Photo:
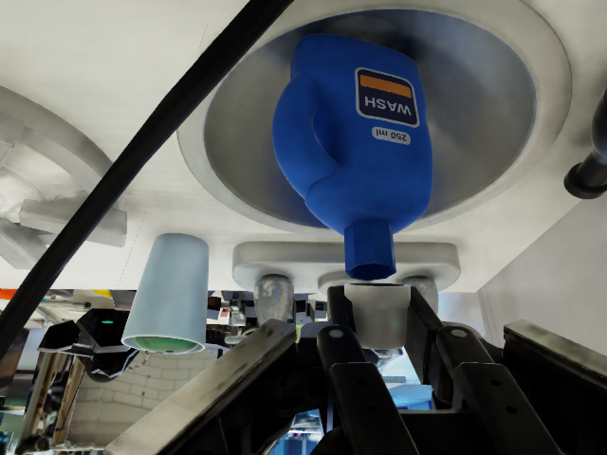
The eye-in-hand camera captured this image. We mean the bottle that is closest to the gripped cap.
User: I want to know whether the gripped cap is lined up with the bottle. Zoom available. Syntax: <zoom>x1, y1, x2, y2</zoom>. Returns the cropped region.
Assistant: <zoom>280, 220, 430, 370</zoom>
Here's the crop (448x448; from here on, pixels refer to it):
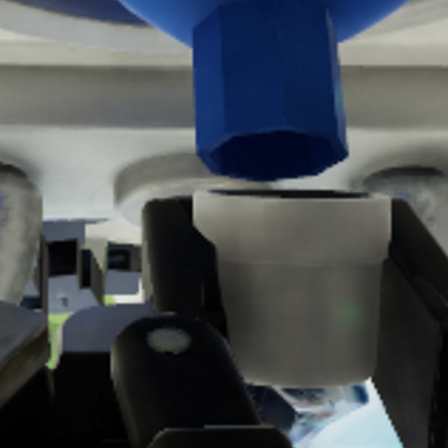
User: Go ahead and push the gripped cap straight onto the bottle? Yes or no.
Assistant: No. Swing the gripped cap's tail end 4° right and 23° to the near side, pivoting on its leading end. Shift the gripped cap 0.20 cm left. Then push it straight on.
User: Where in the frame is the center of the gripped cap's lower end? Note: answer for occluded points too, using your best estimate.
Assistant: (290, 193)
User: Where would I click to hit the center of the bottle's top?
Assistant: (272, 155)
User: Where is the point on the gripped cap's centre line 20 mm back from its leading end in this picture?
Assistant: (290, 349)
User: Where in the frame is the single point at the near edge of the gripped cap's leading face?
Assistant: (288, 199)
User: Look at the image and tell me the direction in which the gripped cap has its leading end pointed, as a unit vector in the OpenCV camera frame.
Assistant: [0.01, -1.00, 0.08]
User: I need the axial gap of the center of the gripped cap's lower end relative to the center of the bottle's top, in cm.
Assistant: 0.53 cm
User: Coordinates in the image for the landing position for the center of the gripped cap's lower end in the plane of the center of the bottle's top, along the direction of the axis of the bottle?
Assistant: (287, 155)
